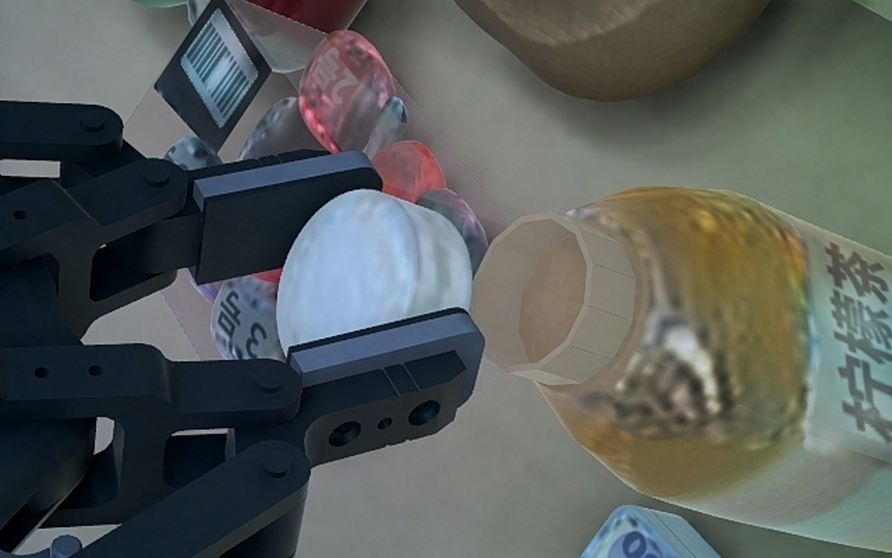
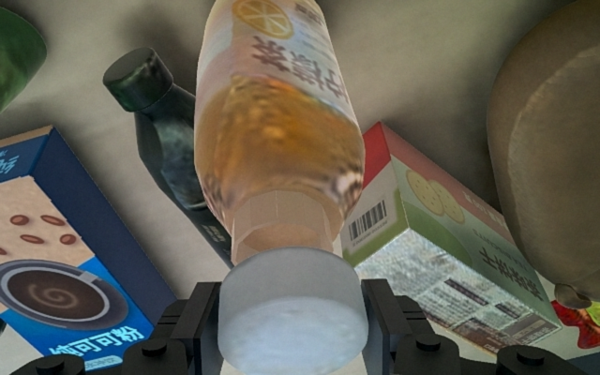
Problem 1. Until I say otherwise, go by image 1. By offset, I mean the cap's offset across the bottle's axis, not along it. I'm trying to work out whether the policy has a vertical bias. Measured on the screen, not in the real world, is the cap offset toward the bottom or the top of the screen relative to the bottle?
Bottom
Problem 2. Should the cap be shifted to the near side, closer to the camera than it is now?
Yes
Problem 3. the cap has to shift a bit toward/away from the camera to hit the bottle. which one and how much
toward, 7.8 mm
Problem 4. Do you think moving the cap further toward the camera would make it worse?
No
